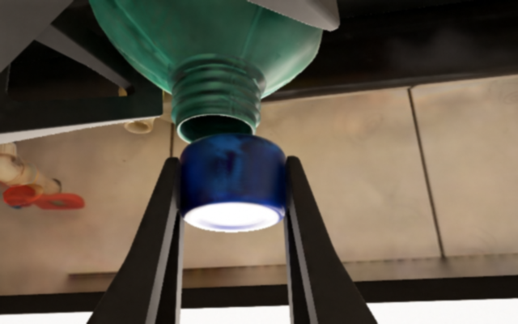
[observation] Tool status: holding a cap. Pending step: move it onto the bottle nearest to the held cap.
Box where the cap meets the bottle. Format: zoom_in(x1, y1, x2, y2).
zoom_in(130, 50, 340, 260)
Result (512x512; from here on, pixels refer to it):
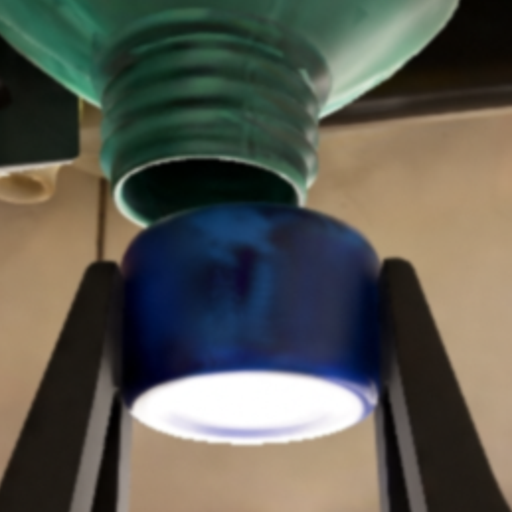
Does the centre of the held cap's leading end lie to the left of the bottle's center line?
no
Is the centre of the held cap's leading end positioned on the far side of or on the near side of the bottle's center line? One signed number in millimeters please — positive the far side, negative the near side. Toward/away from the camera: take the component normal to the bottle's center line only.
-0.6
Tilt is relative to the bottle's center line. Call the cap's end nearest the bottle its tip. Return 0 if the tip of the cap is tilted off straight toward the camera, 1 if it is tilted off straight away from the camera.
1
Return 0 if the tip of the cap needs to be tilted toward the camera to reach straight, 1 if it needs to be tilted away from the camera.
0
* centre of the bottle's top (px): [209, 201]
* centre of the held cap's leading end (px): [252, 266]
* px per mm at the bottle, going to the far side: 3.2
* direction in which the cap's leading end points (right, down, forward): [-0.03, -0.90, 0.44]
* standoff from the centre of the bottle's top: 9.9 mm
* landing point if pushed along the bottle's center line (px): [252, 200]
